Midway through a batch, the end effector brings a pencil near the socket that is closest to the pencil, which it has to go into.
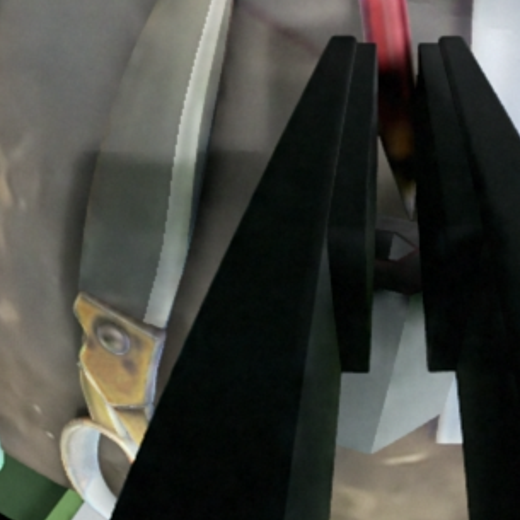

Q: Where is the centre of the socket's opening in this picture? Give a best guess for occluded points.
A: [374, 242]

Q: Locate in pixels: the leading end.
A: [410, 219]

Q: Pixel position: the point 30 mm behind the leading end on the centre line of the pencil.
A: [388, 40]

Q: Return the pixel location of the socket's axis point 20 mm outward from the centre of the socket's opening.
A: [399, 112]

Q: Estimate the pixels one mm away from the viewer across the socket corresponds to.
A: 2.4

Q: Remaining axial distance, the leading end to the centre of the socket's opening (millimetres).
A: 1.6 mm

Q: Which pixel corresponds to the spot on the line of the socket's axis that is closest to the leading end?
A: [376, 232]

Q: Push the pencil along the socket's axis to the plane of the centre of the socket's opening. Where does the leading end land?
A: [408, 228]

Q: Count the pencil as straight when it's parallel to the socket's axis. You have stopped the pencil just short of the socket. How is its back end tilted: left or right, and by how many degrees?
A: Left, 17°

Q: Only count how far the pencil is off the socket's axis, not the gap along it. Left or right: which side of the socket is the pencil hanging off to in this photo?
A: right

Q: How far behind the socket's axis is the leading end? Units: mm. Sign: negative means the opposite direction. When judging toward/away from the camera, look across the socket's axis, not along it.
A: 9.6

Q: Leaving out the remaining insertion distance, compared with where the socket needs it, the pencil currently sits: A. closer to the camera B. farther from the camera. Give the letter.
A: B

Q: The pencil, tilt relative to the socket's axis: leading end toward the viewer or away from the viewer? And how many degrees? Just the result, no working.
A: away, 6 degrees

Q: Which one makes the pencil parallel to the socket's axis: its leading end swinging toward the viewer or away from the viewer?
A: toward
